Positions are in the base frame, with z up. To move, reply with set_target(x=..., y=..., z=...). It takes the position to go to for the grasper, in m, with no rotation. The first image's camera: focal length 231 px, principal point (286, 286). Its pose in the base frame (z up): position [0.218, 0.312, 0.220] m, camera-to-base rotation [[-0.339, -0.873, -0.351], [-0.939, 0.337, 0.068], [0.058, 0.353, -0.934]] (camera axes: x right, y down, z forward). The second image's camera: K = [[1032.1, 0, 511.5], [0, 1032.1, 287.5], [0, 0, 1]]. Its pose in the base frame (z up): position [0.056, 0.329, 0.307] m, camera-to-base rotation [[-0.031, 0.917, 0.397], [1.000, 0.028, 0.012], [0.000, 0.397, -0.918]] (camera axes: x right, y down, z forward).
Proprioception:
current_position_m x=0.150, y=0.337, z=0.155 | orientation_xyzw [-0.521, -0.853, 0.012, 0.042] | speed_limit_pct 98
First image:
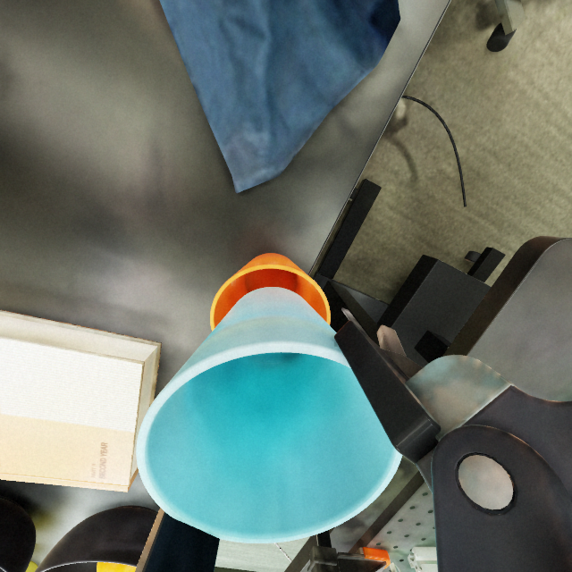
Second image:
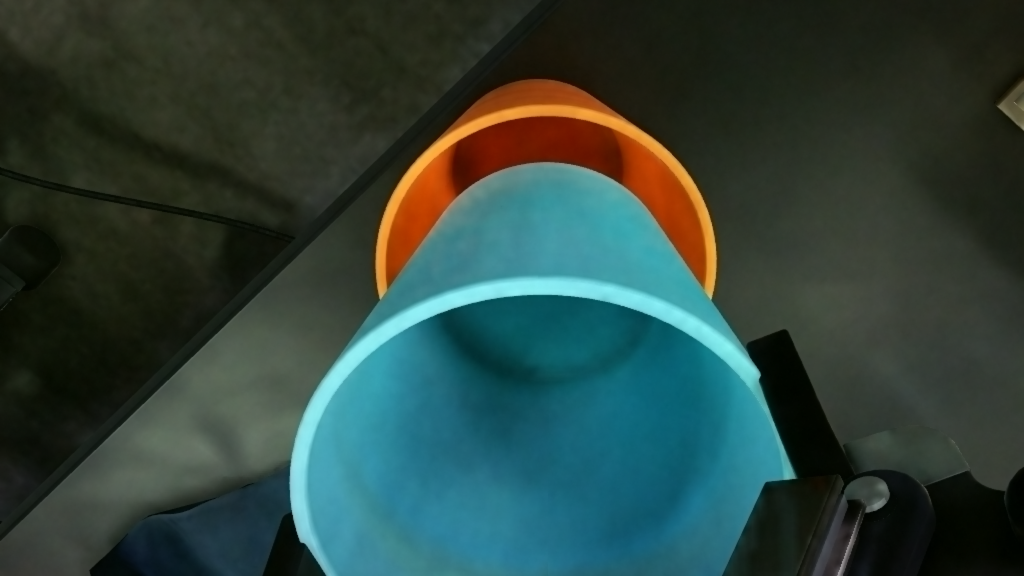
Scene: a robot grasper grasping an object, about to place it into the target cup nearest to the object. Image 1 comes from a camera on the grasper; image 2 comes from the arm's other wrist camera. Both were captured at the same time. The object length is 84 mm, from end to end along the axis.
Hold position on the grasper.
set_target(x=0.150, y=0.337, z=0.155)
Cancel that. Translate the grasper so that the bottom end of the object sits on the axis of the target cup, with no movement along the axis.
set_target(x=0.151, y=0.337, z=0.155)
